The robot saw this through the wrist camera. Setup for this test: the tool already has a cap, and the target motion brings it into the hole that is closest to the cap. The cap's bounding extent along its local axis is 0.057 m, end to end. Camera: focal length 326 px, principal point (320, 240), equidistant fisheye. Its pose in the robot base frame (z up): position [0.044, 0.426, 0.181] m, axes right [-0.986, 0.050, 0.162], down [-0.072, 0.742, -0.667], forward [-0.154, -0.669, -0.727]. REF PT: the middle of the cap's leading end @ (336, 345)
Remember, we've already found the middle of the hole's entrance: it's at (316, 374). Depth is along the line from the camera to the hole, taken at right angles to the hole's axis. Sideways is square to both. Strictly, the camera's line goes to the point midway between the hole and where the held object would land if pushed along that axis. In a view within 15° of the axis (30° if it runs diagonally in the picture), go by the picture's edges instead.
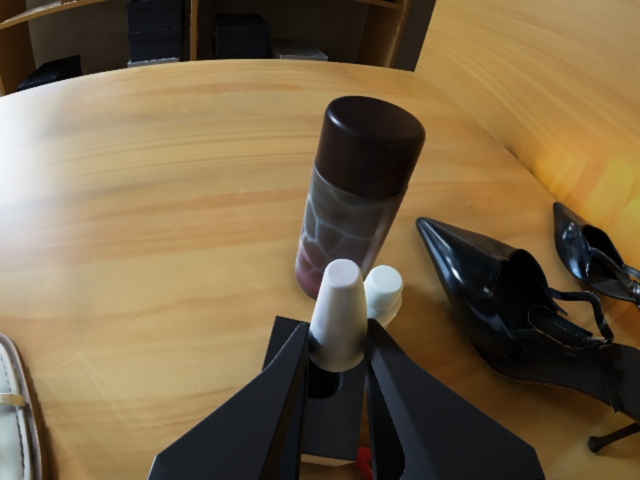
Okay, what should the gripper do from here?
Tilt the cap's back end 6.6° right and 9.7° away from the camera, pivoting on its bottom. Shift the cap 2 mm left and 6 mm toward the camera. Then slide it straight in.
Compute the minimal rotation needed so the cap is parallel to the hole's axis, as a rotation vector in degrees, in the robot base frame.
[5, -10, 0]
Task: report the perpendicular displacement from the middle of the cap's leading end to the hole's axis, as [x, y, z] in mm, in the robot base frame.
[4.4, 4.4, 0.0]
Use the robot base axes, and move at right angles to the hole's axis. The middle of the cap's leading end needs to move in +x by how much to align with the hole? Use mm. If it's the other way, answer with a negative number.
4
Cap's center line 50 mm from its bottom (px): (342, 285)
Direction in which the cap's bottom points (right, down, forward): [0.01, 0.60, 0.80]
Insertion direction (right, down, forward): [-0.16, 0.67, 0.73]
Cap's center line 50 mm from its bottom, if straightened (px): (373, 270)
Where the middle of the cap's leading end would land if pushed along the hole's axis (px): (325, 365)
